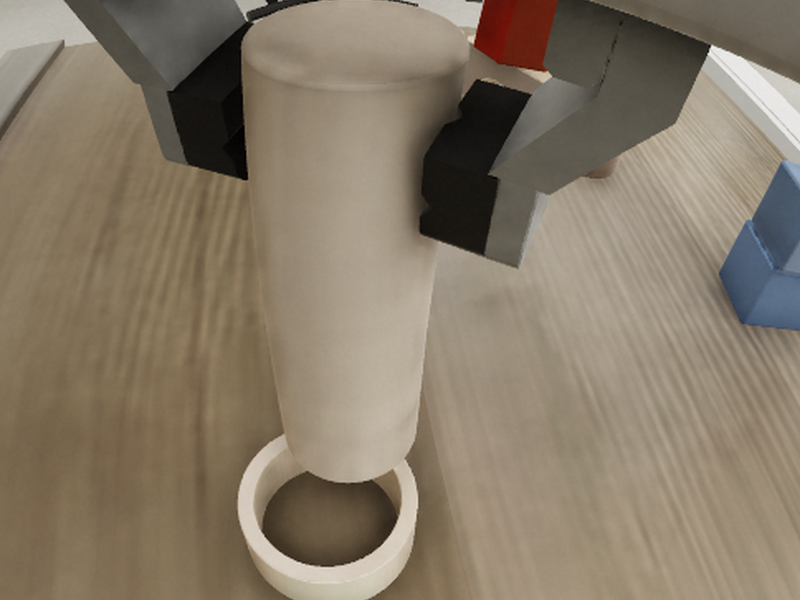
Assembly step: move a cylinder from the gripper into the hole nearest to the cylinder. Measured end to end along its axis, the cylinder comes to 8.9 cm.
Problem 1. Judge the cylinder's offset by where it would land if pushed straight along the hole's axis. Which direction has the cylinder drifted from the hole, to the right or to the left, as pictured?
It has drifted to the right.
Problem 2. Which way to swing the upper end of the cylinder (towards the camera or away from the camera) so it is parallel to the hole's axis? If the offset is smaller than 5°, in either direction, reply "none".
none
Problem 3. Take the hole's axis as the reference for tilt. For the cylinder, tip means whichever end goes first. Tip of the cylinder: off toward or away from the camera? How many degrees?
Away, 2°
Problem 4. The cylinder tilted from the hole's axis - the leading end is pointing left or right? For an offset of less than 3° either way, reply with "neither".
neither
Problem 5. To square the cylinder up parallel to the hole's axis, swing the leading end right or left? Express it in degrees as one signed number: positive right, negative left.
-1
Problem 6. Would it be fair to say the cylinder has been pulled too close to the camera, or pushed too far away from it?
pushed
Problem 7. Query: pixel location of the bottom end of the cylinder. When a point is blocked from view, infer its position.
[350, 426]
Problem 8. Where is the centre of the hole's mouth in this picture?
[327, 497]
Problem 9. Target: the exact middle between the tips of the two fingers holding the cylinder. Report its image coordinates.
[352, 184]
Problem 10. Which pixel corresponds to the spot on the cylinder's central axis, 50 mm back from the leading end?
[349, 254]
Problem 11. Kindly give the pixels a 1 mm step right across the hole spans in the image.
4.5
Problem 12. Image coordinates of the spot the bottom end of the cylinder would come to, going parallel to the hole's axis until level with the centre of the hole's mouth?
[350, 444]
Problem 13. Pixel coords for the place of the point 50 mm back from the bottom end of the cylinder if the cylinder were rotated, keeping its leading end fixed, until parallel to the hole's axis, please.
[354, 249]
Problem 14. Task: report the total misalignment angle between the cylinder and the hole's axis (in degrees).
2°
